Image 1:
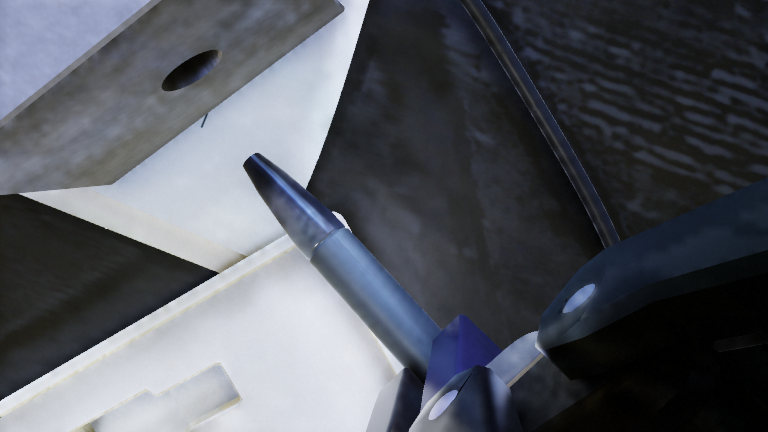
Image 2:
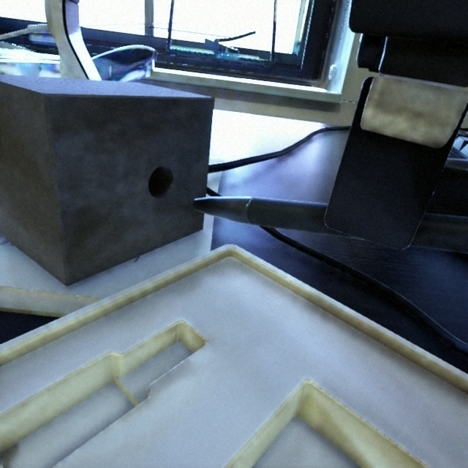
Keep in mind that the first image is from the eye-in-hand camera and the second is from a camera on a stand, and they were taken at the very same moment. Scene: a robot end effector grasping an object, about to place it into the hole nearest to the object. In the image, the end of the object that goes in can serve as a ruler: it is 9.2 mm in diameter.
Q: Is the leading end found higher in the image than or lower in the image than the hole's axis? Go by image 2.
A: Lower
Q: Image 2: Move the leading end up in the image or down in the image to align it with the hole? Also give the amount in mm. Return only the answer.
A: Up, 2.6 mm
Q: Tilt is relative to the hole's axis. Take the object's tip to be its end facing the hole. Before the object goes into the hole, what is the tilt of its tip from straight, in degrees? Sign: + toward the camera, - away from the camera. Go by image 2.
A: +5°
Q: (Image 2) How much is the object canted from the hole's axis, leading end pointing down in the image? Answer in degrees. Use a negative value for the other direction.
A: 14
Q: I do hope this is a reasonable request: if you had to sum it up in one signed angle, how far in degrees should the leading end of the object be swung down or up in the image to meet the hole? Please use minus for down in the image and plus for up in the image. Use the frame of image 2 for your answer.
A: +14°
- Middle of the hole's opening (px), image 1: (192, 70)
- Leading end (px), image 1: (251, 160)
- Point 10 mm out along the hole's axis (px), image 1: (223, 116)
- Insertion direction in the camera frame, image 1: [-0.56, -0.83, 0.00]
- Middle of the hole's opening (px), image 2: (161, 182)
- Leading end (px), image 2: (195, 204)
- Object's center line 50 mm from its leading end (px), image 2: (341, 221)
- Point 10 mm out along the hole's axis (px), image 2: (180, 189)
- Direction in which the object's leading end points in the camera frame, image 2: [-0.90, -0.14, 0.41]
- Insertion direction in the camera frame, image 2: [-0.79, -0.35, 0.49]
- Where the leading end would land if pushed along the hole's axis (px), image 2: (159, 188)
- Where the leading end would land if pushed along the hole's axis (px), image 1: (193, 75)
